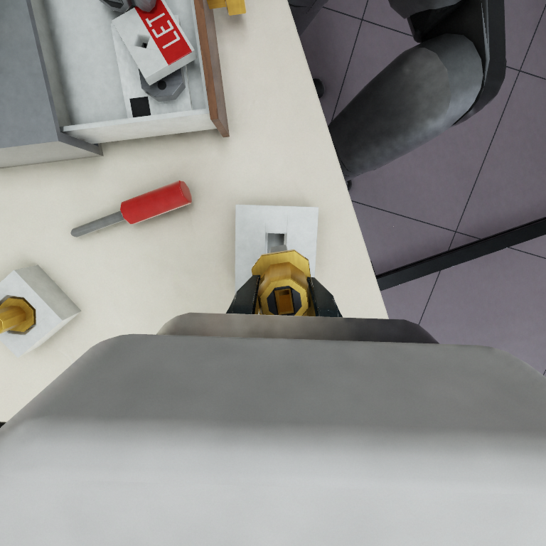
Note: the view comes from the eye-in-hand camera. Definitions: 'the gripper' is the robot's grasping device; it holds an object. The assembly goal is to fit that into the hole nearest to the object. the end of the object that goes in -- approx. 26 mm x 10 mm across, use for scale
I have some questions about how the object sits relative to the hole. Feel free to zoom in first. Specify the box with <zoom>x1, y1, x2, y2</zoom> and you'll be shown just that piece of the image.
<zoom>220, 200, 340, 320</zoom>
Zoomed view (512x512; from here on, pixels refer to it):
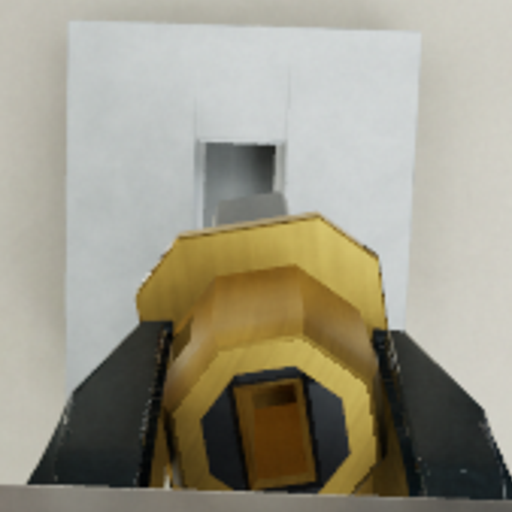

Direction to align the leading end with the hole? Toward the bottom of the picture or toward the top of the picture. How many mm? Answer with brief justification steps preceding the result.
Leading end at [263, 285], hole at [238, 233]
Gap along the axis ≈ 31.1 mm
Pushed straight in, it lands at [260, 252]
Its miss has a component of 19.6 px toward the bottom of the picture
Scale that way ≈ 6.11 px/mm
Offset = 19.6 / 6.11 = 3.2 mm
Final answer: up, 3.2 mm

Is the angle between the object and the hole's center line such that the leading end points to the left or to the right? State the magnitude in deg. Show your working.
Leading end at [263, 285]
50 mm back along its center line: [273, 411]
If it were straight, that would be at [272, 369]
The difference has a component of 1.6 px to the right
At about 9.76 px/mm, that's 1.6 / 9.76 = 0.2 mm
Its back end leans asin(0.2 / 50) = 0° that way
Final answer: 0°

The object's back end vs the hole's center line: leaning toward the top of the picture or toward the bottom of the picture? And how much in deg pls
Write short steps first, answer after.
Leading end at [263, 285]
50 mm back along its center line: [273, 411]
If it were straight, that would be at [272, 369]
The difference has a component of 43.1 px toward the bottom of the picture
At about 9.47 px/mm, that's 43.1 / 9.47 = 4.6 mm
Its back end leans asin(4.6 / 50) = 5° that way, so its leading end points toward the top of the picture
Final answer: down, 5°

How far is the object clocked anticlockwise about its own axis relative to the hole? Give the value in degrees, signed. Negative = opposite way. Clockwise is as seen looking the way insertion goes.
11

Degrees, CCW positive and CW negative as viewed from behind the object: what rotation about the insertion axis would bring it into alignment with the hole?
-11°

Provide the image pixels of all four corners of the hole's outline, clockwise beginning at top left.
[197, 138], [284, 141], [278, 325], [192, 322]

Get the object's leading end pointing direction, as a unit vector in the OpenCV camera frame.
[0.01, -0.28, 0.96]
